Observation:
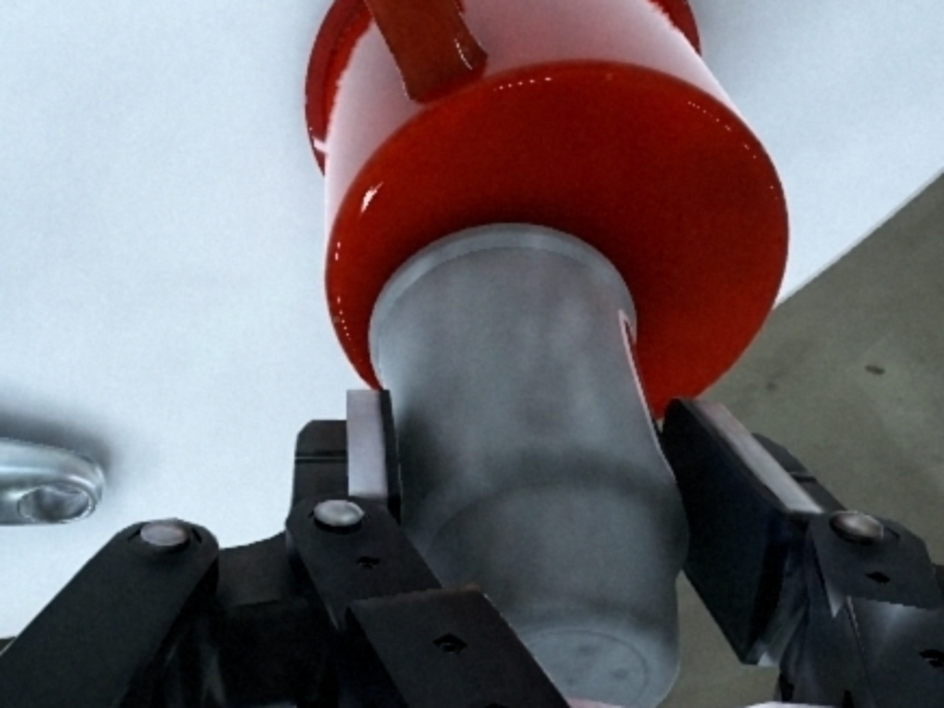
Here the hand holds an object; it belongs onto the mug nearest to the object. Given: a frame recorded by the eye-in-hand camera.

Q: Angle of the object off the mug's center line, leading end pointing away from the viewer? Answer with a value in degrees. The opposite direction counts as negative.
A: -1
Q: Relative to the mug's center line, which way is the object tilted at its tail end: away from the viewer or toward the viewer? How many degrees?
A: 1° away
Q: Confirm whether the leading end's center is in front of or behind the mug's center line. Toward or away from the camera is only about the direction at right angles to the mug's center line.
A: Behind
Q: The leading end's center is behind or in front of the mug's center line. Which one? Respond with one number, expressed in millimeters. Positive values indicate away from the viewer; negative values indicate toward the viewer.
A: 5.2
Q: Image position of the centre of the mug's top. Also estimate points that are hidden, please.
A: (552, 288)
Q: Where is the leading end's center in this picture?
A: (499, 330)
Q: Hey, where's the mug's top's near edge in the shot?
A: (509, 85)
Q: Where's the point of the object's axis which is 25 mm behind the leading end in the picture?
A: (517, 426)
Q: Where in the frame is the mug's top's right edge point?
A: (786, 236)
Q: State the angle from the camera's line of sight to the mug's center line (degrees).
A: 35
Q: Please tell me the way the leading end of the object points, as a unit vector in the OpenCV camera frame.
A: [0.03, -0.58, 0.81]
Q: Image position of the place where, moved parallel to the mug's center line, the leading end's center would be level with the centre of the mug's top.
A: (498, 325)
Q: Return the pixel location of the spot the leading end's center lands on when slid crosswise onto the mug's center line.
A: (553, 293)
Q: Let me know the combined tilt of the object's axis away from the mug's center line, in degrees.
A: 1
